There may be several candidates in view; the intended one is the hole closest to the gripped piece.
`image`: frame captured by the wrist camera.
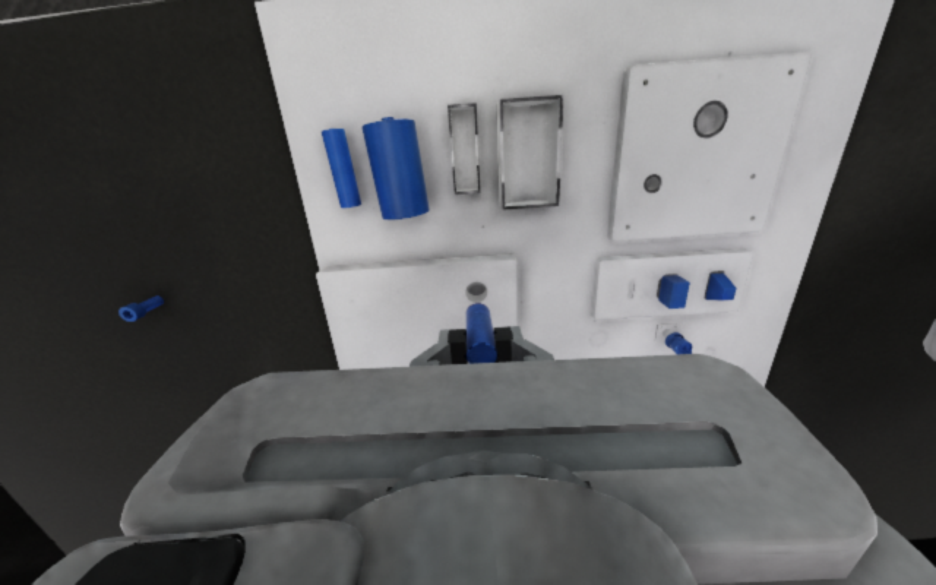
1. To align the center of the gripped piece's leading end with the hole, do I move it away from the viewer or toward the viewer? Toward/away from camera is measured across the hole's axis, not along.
away
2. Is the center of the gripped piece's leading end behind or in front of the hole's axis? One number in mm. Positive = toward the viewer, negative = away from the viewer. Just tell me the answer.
2.1
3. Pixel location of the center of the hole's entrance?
(476, 292)
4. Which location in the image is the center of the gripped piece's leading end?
(477, 313)
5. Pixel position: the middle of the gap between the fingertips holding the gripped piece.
(480, 337)
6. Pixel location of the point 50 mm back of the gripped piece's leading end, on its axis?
(481, 355)
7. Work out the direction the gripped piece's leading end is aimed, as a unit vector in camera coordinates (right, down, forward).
[-0.01, -0.37, 0.93]
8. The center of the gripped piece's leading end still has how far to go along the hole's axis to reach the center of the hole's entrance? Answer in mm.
Unclear from this far: roughly 28 to 55 mm. A closer look would help.
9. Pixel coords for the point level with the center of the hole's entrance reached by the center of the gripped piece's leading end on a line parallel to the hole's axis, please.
(475, 290)
